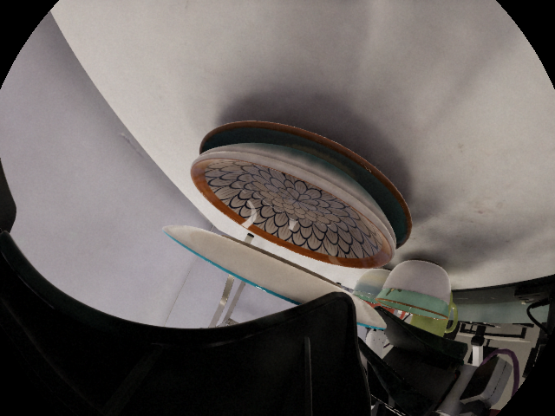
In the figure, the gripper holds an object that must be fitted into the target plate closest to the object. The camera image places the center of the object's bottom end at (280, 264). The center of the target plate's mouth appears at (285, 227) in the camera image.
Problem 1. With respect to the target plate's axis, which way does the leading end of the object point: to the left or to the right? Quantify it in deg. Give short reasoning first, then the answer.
Leading end at (280, 264)
20 mm back along its center line: (271, 284)
If it were straight, that would be at (271, 284)
The difference has a component of 0.2 px to the right
At about 1.12 px/mm, that's 0.2 / 1.12 = 0.2 mm
Its rear end leans asin(0.2 / 20) = 1° that way, so its leading end points to the left
Final answer: 1 deg left
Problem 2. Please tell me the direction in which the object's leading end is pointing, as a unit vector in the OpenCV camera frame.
[0.41, -0.86, 0.32]
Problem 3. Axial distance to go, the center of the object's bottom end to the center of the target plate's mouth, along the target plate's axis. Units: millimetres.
34.1 mm
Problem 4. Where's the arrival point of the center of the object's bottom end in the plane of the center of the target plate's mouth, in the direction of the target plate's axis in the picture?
(295, 231)
